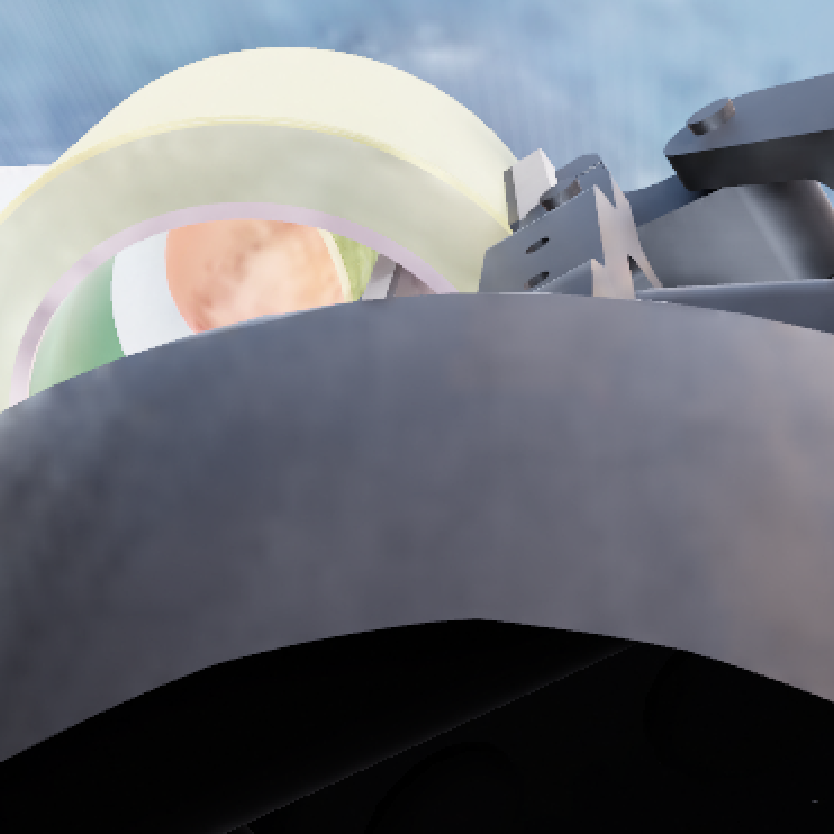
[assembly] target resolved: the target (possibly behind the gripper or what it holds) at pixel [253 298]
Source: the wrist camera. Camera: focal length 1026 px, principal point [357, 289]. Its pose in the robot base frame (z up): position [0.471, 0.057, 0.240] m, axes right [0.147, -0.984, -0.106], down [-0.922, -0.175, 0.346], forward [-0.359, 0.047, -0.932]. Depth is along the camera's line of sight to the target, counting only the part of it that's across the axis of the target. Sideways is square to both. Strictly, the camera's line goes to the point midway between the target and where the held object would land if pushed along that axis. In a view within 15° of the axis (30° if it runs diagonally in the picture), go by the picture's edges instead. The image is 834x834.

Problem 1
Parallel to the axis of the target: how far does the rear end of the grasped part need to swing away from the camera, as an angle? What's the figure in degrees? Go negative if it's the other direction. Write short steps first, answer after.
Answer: Leading end at [298, 312]
10 mm back along its center line: [292, 335]
If it were straight, that would be at [289, 332]
The difference has a component of 2.1 px away from the camera
At about 4.85 px/mm, that's 2.1 / 4.85 = 0.4 mm
Its rear end leans asin(0.4 / 10) = 2° that way, so its leading end points toward the camera
Answer: -2
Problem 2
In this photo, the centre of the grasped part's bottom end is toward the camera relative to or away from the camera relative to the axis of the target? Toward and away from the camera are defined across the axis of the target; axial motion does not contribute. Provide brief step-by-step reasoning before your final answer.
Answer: Leading end at [298, 312], target at [253, 298]
Gap along the axis ≈ 7.4 mm
Pushed straight on, it lands at [304, 299]
Its miss has a component of 21.5 px toward the camera
Scale that way ≈ 4.51 px/mm
Offset = 21.5 / 4.51 = 4.8 mm
Answer: Toward
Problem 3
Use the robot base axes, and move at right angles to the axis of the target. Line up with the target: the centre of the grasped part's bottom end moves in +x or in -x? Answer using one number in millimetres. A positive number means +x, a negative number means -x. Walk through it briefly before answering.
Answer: Move right ≈ -9.4 mm, along [-0.30, -0.95, 0.00]
Move away from the camera ≈ 4.8 mm, along [-0.95, 0.30, 0.00]
x: -9.4 × -0.3 + 4.8 × -0.95 = -1.7 mm
Answer: -1.7
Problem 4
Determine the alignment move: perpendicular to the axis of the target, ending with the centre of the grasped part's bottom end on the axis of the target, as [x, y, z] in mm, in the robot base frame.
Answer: [-1.7, 10.4, 0.0]
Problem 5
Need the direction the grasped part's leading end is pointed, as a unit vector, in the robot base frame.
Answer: [0.06, 0.05, -1.00]
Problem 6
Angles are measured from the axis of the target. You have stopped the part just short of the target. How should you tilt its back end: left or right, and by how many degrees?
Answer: Left, 4°
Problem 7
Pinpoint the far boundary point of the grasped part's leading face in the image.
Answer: [199, 504]
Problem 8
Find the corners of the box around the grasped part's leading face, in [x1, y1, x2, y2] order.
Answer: [38, 47, 565, 528]
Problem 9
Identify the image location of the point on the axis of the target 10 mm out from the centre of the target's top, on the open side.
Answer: [242, 316]
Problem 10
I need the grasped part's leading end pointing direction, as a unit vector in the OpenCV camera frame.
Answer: [0.06, -0.41, 0.91]
